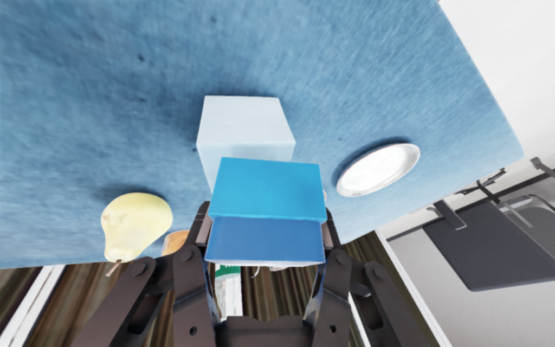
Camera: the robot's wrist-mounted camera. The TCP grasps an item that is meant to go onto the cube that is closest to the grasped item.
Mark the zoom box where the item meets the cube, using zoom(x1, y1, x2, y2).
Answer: zoom(120, 50, 390, 320)
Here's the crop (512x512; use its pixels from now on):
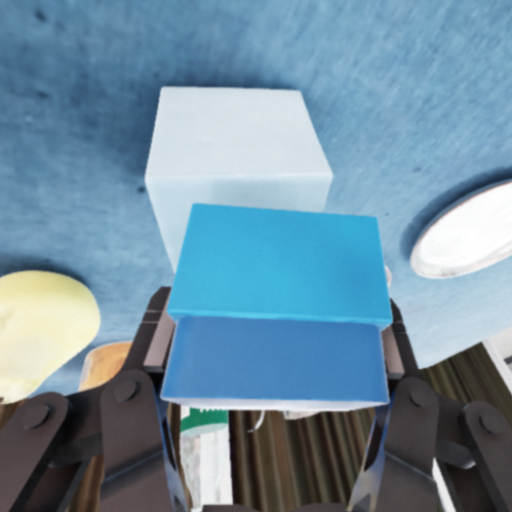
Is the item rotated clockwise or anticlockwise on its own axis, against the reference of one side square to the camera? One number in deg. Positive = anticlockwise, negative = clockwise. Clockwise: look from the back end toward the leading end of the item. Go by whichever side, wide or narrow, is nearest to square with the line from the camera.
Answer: -3
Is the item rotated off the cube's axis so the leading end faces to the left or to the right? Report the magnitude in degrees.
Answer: right, 12°
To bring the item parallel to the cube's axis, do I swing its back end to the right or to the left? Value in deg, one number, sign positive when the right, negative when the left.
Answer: 12
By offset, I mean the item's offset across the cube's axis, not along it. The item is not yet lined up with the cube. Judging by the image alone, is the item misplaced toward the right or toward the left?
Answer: Toward the right
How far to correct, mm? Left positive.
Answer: 14.6 mm
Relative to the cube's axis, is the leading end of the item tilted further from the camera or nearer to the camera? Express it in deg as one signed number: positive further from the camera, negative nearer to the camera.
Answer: -7
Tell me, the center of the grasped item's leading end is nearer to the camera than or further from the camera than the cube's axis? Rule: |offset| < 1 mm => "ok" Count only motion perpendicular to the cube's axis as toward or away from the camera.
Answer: nearer
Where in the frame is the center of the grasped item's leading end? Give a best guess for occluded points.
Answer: (281, 253)
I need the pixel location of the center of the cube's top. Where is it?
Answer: (244, 240)
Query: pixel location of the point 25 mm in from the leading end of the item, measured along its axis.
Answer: (278, 313)
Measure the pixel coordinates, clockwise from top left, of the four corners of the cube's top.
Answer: (143, 182), (332, 177), (306, 275), (178, 288)
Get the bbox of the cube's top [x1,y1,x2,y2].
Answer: [143, 177, 332, 288]
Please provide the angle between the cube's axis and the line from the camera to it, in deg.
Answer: 51°
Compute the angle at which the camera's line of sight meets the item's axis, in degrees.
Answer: 62°
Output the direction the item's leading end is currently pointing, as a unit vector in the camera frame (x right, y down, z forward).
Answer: [0.01, -0.85, 0.53]
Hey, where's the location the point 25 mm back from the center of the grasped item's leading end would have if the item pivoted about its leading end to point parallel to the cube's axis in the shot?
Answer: (292, 308)
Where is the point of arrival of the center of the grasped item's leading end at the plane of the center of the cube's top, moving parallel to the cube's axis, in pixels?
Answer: (277, 232)
